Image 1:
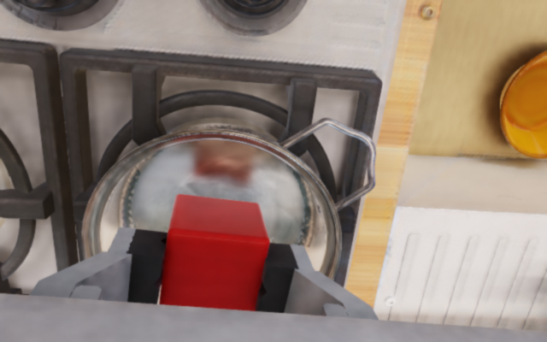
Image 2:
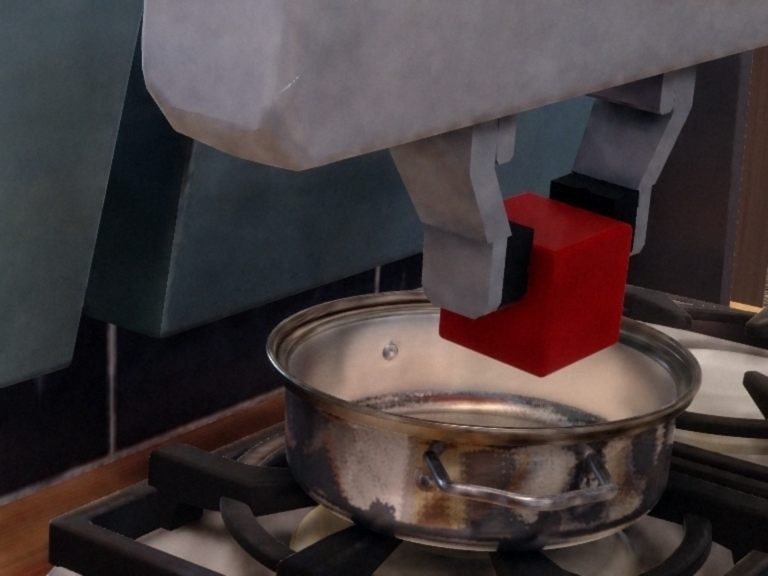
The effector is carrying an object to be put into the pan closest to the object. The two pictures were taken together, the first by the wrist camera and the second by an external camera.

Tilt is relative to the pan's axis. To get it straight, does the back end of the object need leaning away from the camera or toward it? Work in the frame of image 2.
Away from the camera
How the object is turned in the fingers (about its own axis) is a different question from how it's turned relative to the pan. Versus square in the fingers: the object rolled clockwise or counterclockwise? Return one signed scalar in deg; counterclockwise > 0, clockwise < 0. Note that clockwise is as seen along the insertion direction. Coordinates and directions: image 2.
0
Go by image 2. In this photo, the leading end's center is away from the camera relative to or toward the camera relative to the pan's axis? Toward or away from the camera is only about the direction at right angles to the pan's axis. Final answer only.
Toward
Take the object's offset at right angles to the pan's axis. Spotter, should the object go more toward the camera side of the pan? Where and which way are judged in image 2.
No
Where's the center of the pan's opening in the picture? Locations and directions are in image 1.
(214, 253)
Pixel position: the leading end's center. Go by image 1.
(213, 234)
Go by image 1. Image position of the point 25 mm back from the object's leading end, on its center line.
(213, 272)
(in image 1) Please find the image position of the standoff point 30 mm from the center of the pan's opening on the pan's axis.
(208, 306)
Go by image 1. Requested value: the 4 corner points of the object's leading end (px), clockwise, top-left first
(175, 191), (260, 201), (246, 273), (166, 266)
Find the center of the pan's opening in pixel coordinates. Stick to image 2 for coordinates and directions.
(483, 351)
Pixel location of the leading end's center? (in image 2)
(528, 341)
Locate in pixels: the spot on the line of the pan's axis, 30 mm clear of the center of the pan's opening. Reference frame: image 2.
(492, 223)
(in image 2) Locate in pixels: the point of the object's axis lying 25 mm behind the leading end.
(539, 237)
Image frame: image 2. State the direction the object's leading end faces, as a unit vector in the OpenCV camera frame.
[-0.07, 0.93, 0.37]
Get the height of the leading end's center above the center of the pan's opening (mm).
4.7 mm
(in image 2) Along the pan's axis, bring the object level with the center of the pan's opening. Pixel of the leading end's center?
(526, 361)
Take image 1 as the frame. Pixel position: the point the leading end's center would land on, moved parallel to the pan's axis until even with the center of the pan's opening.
(214, 227)
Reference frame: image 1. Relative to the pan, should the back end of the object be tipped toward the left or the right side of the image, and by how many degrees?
Toward the left side, 4 degrees
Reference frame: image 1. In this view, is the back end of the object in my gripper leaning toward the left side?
No
